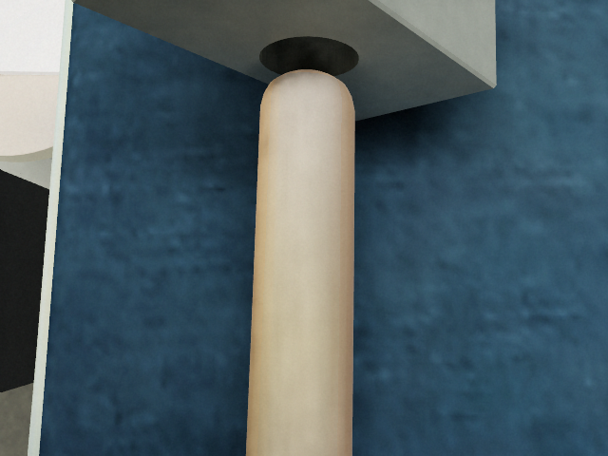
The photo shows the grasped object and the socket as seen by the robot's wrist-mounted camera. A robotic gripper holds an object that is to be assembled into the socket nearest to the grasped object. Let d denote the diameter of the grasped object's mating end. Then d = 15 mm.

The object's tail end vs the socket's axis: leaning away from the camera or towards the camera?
Towards

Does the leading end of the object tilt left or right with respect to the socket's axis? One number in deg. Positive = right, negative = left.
1

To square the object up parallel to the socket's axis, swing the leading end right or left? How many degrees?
Left, 1 degree
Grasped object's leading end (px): [308, 80]
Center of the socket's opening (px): [309, 59]
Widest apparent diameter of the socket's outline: 100 px
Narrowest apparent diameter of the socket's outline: 42 px
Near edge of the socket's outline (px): [309, 36]
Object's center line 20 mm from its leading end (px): [302, 204]
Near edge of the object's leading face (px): [308, 62]
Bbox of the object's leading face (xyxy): [269, 62, 347, 96]
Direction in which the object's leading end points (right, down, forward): [0.04, -0.99, 0.17]
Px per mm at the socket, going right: 6.3
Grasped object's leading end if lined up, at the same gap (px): [308, 80]
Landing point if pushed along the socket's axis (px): [308, 59]
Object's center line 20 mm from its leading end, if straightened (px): [304, 206]
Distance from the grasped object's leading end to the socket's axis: 0 mm
